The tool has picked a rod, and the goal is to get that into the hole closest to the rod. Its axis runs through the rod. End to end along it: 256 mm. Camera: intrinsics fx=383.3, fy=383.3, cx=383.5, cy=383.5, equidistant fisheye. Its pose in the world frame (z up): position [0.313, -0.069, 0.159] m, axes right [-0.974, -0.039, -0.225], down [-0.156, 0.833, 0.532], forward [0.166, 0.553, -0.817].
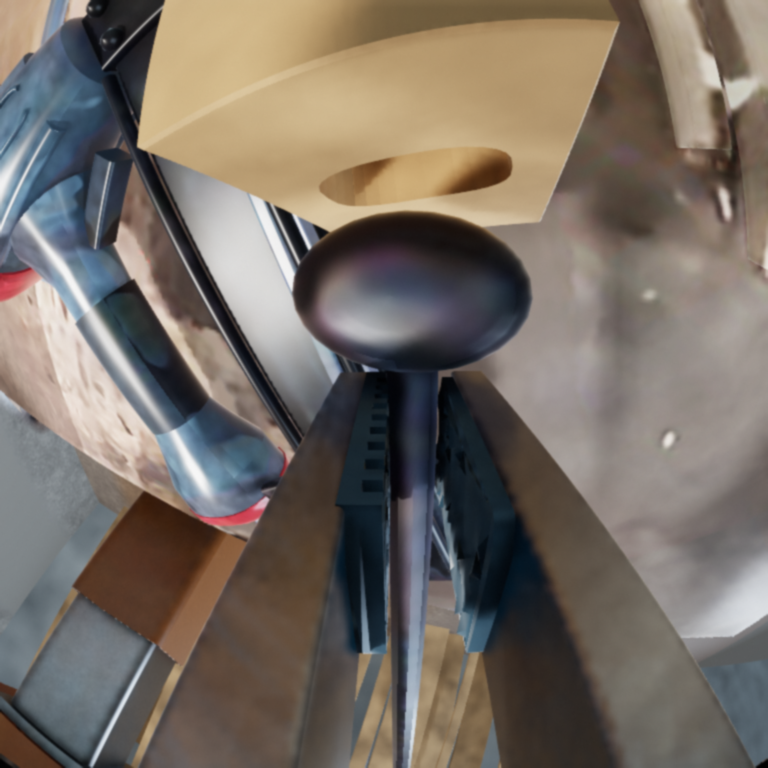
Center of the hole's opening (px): [416, 179]
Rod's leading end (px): [409, 213]
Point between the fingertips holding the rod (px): [411, 431]
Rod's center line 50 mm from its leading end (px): [409, 486]
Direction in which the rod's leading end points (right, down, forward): [-0.02, -0.96, -0.29]
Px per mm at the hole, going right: 4.8
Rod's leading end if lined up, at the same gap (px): [423, 234]
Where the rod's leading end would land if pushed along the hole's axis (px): [400, 147]
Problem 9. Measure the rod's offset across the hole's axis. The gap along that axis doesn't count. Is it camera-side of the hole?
Yes.
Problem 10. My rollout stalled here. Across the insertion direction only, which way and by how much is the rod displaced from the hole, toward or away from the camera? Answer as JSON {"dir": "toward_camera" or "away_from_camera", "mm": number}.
{"dir": "toward_camera", "mm": 16.1}
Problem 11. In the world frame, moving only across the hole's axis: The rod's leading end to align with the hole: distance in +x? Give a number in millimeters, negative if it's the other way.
-0.8
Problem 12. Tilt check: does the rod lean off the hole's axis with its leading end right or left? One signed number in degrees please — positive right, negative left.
+6
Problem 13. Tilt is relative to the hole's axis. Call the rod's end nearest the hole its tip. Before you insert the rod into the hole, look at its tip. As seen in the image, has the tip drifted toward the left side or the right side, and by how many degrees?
The right side, 6 degrees
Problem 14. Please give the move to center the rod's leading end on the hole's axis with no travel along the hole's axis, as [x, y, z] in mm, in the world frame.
[-0.8, 6.4, -14.9]
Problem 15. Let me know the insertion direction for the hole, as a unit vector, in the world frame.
[0.23, -0.89, -0.39]
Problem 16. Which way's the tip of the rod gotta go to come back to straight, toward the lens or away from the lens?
Away
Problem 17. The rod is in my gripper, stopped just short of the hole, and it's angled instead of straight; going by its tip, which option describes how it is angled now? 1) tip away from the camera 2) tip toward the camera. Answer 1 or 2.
2
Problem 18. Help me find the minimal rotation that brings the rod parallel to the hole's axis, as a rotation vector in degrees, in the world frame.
[8, -1, 7]
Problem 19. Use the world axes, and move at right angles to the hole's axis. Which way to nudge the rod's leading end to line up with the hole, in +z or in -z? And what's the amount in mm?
-z, 14.9 mm
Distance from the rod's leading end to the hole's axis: 16.2 mm
